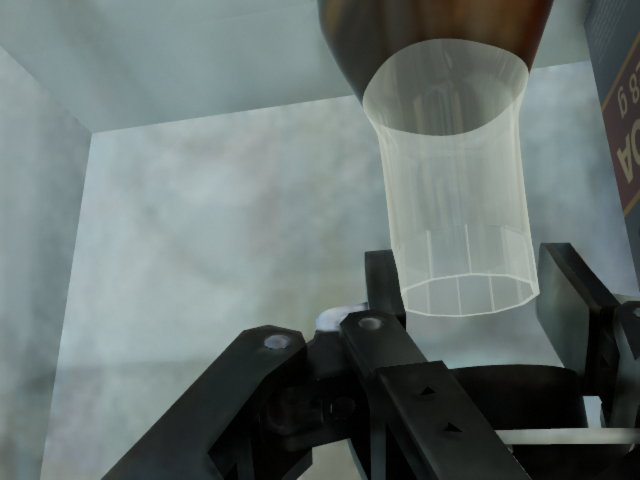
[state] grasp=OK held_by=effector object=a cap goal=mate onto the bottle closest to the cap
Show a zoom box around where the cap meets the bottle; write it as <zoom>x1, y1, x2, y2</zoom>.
<zoom>360, 170, 630, 440</zoom>
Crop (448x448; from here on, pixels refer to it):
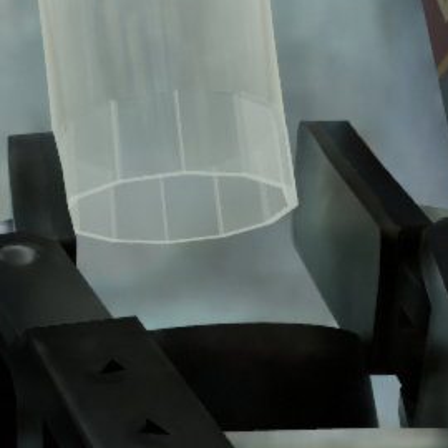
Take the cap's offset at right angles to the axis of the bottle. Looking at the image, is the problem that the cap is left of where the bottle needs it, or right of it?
It's right of it.
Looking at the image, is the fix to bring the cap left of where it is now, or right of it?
The fix is to bring it left.
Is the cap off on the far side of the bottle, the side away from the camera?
No
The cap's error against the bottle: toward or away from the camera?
Toward
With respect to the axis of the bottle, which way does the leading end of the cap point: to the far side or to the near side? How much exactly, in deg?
near side, 0.3 degrees
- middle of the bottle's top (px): (174, 211)
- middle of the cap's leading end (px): (207, 351)
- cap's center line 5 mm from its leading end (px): (211, 388)
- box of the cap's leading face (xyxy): [60, 322, 361, 374]
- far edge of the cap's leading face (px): (208, 373)
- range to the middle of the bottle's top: 16.3 cm
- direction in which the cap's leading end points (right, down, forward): [-0.02, -0.93, 0.38]
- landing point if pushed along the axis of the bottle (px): (191, 204)
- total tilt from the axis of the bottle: 0.6 degrees
